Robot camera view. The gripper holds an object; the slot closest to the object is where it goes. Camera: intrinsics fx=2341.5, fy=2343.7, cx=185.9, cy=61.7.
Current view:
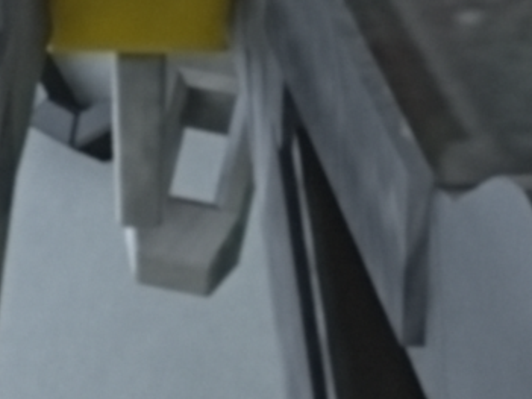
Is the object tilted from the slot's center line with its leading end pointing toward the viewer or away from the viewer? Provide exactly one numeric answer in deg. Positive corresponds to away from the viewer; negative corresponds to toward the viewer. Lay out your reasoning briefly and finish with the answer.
If it were straight, the object would be seen about 26° from end-on
It's seen about 31° from end-on
Its back end leans 31 - 26 = 5° away from the viewer, so its leading end points toward the viewer
=> -5

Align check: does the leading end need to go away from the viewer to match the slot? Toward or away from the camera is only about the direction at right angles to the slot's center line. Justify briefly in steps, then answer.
Leading end at (141, 207), slot at (200, 137)
Gap along the axis ≈ 1.6 mm
Pushed straight in, it lands at (141, 217)
Its miss has a component of 81.0 px toward the viewer
Scale that way ≈ 11.9 px/mm
Offset = 81.0 / 11.9 = 6.8 mm
=> yes

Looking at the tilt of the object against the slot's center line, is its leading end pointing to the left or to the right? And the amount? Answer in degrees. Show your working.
Leading end at (141, 207)
20 mm back along its center line: (140, 54)
If it were straight, that would be at (141, 76)
The difference has a component of 2.4 px to the left
At about 14.99 px/mm, that's 2.4 / 14.99 = 0.2 mm
Its back end leans asin(0.2 / 20) = 1° that way, so its leading end points to the right
=> right, 1 deg

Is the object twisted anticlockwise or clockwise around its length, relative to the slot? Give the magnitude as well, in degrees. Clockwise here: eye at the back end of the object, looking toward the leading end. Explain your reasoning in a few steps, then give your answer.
Across its leading end, its midline runs from (117, 207) to (165, 207)
Matched to the slot, that would run from (118, 203) to (164, 212)
So it's rolled about 13° anticlockwise
=> anticlockwise, 13 deg
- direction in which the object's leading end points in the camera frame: [-0.01, 0.56, 0.83]
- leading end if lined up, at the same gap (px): (200, 127)
